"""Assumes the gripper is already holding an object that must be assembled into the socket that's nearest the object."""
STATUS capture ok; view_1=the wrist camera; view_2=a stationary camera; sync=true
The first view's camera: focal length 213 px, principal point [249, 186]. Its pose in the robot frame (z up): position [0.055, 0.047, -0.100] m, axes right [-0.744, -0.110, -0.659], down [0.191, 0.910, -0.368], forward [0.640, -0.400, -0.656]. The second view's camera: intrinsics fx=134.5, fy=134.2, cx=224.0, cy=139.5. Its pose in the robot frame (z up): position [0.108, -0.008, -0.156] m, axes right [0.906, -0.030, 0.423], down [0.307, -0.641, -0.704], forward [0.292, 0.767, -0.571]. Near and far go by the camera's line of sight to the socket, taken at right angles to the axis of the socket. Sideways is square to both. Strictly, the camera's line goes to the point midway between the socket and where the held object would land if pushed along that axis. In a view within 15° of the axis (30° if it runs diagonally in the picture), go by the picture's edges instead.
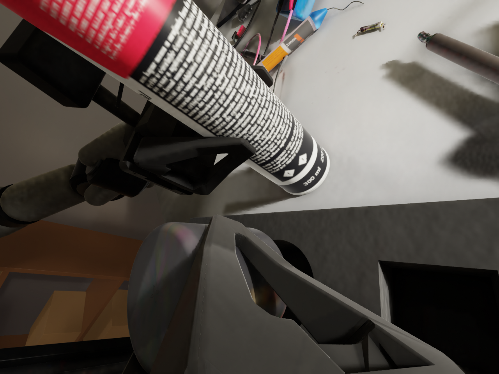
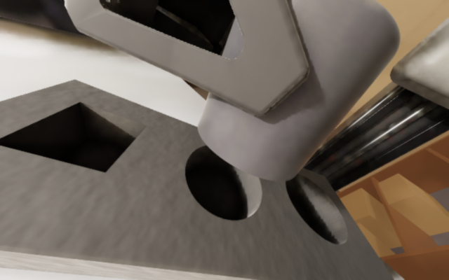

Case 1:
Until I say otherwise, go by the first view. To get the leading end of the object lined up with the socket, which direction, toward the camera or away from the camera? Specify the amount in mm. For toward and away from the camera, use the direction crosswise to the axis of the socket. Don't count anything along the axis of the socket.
away, 3 mm
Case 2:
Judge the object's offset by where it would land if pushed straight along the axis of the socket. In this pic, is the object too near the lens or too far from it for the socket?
Too near
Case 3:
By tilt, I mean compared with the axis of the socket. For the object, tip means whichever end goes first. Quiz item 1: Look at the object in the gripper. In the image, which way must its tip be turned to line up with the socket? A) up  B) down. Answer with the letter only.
B
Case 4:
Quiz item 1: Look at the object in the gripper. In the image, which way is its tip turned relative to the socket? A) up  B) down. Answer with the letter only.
A
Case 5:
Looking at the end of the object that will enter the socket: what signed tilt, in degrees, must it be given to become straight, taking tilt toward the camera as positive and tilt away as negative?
2°
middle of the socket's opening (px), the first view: [274, 282]
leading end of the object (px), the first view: [245, 277]
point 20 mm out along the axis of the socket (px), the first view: [254, 280]
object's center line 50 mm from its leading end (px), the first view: [156, 293]
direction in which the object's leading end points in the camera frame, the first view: [0.64, 0.20, 0.74]
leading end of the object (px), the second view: [247, 141]
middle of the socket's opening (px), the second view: [226, 174]
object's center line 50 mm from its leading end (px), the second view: [308, 29]
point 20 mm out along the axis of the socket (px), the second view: [241, 155]
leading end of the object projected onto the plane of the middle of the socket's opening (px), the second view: [222, 174]
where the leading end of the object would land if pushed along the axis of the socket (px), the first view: [278, 282]
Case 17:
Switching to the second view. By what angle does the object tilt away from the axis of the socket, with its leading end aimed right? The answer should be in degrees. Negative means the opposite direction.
8
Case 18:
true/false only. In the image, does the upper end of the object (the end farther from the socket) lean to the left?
true
